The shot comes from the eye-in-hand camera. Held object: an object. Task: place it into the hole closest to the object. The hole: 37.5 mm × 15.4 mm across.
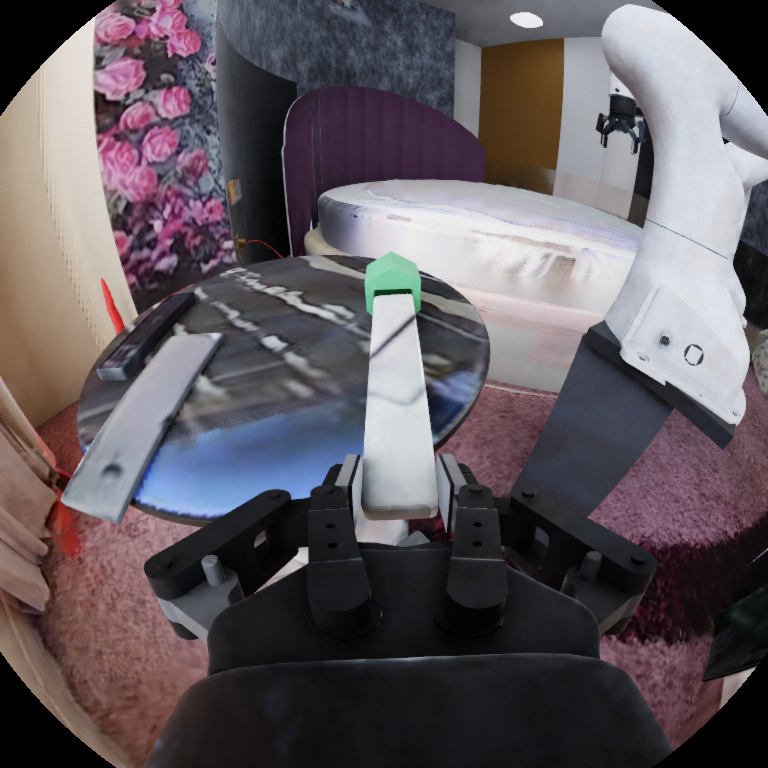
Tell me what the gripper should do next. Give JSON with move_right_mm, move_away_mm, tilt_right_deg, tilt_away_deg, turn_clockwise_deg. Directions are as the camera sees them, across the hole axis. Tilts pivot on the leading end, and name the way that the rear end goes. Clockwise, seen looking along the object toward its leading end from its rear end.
{"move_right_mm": 0.0, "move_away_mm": -2.7, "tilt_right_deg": 1, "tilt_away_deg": -2, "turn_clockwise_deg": 2}
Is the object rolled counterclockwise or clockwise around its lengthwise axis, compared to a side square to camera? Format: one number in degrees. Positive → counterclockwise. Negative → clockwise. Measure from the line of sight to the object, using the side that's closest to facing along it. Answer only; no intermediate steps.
2
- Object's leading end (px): (393, 300)
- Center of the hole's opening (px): (393, 296)
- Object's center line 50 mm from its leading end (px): (394, 327)
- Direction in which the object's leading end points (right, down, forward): [0.01, -0.66, 0.75]
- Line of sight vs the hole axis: 25°
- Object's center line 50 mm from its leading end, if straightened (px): (395, 326)
